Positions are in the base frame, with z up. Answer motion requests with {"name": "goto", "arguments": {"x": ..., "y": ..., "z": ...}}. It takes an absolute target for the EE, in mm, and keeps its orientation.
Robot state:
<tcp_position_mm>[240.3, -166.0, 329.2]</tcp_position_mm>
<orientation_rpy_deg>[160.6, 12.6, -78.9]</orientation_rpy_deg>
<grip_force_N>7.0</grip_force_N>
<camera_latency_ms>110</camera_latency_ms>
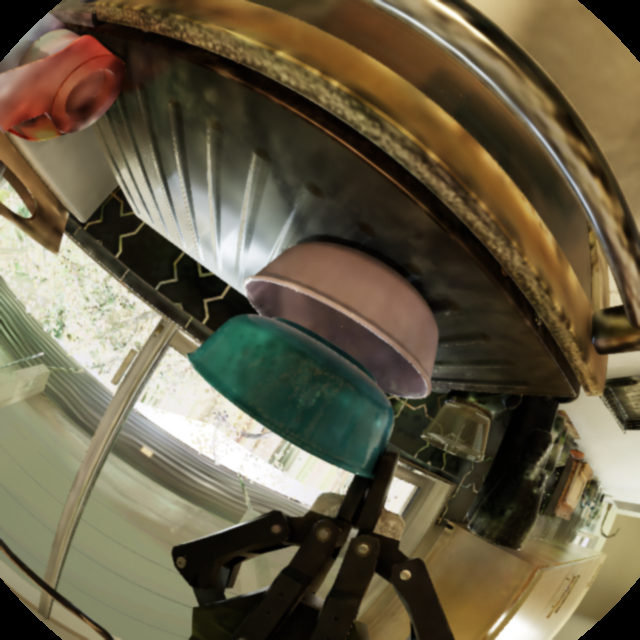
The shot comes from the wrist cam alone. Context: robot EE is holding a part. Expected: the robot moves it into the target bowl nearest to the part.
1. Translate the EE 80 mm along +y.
{"name": "goto", "arguments": {"x": 240.3, "y": -86.0, "z": 329.2}}
